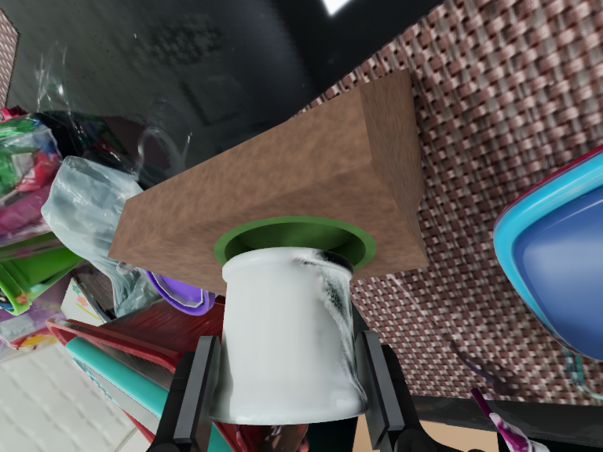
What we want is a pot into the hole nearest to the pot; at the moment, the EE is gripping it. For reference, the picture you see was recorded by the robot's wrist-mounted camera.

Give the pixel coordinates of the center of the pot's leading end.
(288, 269)

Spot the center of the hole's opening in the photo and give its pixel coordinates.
(295, 257)

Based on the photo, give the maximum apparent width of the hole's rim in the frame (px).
141 px

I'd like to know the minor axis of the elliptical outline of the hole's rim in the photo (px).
58 px

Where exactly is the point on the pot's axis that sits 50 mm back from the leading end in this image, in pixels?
(288, 381)

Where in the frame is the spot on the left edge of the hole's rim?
(225, 257)

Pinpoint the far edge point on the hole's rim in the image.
(294, 280)

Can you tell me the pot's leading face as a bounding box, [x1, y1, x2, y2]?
[223, 246, 352, 285]

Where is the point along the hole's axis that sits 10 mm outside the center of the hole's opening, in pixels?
(295, 276)

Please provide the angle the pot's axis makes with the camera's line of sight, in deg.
73 degrees

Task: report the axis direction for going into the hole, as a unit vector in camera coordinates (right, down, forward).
[-0.02, -0.87, 0.49]

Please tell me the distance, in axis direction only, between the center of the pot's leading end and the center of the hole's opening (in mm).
2.7 mm

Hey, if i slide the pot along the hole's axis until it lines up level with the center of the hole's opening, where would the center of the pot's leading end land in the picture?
(288, 264)

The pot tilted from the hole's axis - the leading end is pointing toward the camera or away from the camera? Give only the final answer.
Toward

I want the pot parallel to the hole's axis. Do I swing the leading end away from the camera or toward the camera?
Away

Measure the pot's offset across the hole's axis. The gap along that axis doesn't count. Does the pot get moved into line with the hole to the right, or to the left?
right

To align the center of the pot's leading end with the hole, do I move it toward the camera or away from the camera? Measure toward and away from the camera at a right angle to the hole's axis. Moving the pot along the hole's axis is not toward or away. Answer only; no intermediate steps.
Toward

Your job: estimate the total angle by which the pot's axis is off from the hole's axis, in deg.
4 degrees
